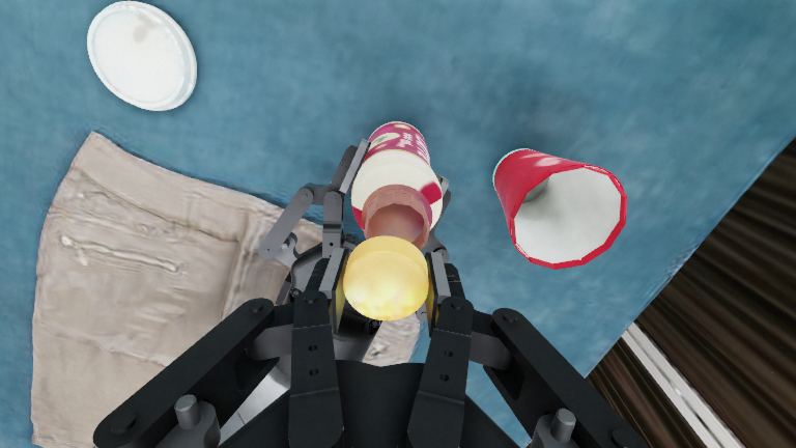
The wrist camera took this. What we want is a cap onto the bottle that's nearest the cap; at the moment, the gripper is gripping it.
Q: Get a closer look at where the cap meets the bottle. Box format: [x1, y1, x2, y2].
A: [310, 160, 470, 320]
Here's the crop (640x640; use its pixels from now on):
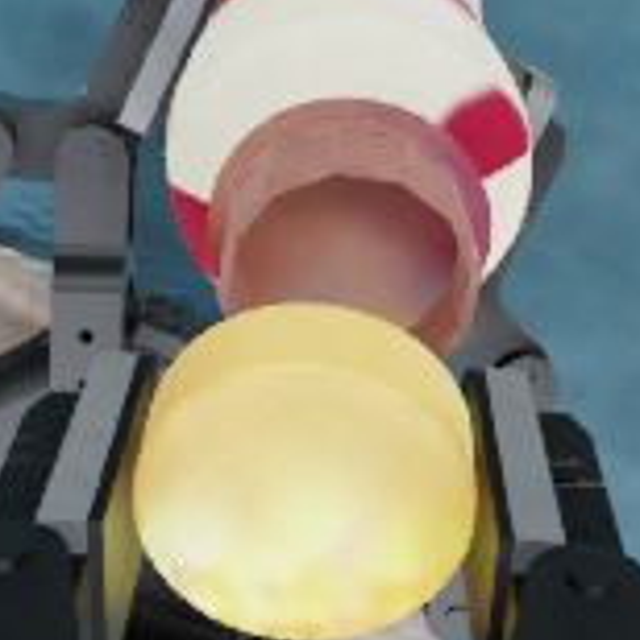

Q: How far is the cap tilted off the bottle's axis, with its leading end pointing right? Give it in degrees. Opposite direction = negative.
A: 0

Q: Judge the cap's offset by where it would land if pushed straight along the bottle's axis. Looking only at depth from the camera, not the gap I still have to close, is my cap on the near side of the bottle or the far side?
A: It's on the far side.

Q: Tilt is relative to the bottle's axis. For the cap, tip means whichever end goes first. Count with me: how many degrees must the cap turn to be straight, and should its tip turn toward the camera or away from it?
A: 3 degrees, away from the camera.

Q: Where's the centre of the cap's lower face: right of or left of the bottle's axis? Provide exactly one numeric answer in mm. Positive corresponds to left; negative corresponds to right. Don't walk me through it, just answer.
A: 3.7
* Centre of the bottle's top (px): (348, 287)
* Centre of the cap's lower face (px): (313, 431)
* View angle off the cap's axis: 35°
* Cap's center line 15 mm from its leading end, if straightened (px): (309, 503)
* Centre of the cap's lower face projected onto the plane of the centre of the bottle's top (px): (316, 378)
